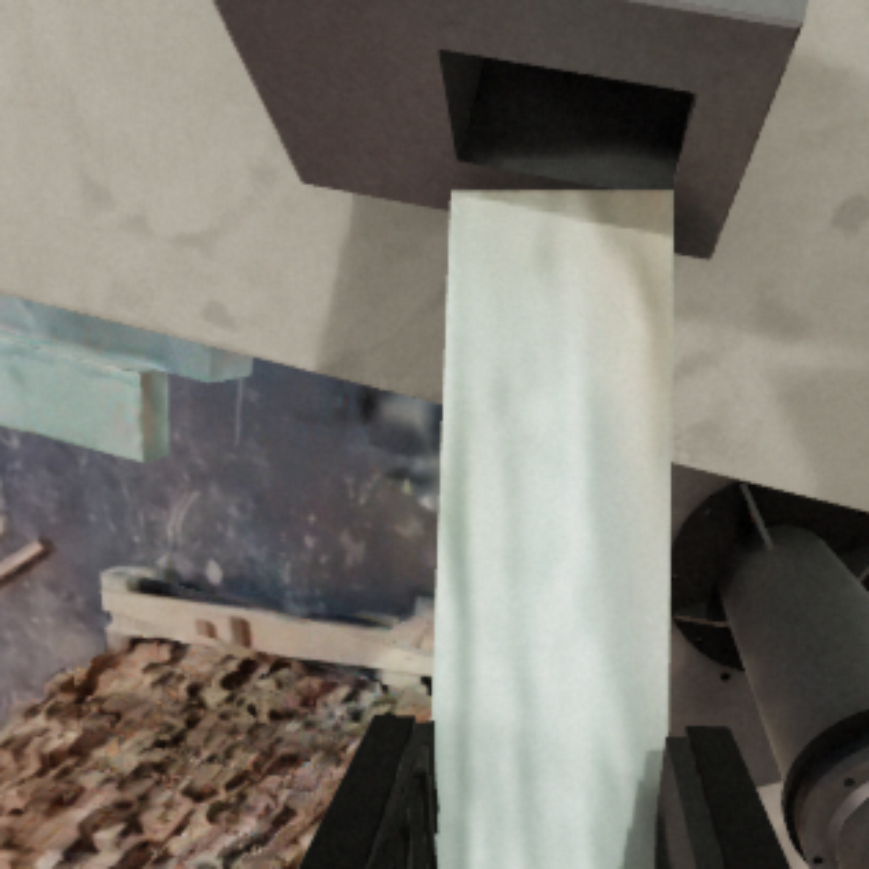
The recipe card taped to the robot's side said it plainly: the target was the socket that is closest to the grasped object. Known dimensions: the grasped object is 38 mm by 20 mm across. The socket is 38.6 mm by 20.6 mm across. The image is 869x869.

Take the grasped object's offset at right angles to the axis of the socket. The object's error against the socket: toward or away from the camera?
Away

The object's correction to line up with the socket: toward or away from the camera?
Toward

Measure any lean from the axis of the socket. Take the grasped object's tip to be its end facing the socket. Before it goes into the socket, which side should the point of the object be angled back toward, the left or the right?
It should be angled back toward the right.

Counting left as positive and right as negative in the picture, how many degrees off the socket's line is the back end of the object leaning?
-12°

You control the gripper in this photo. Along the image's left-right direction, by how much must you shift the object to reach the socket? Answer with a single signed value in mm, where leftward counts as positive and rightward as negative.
+3.4 mm

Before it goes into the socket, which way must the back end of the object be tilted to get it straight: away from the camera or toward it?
The back end must be tilted 2° toward the camera.
